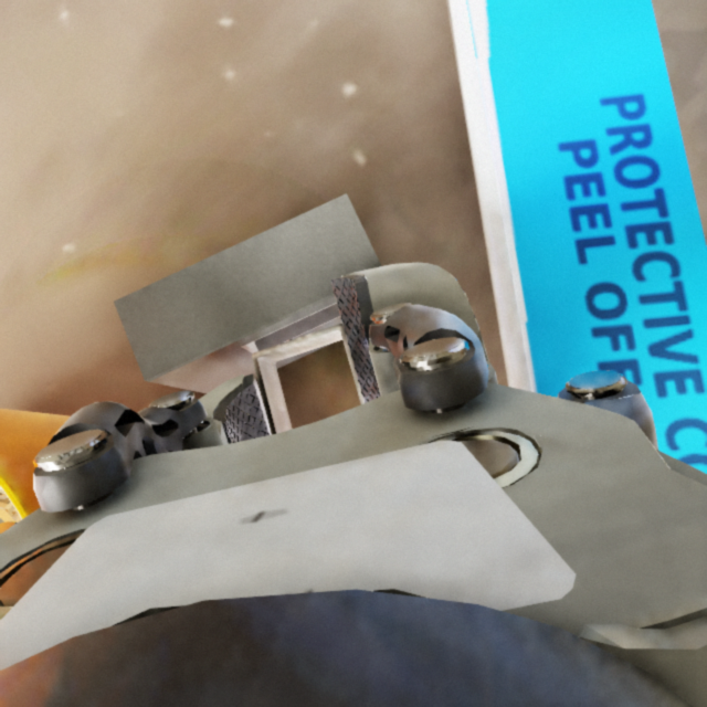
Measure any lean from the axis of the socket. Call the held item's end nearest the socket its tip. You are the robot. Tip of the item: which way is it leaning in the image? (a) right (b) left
a

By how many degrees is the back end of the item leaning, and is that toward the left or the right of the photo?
8°, toward the left.

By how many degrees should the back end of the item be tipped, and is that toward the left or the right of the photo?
8°, toward the right.
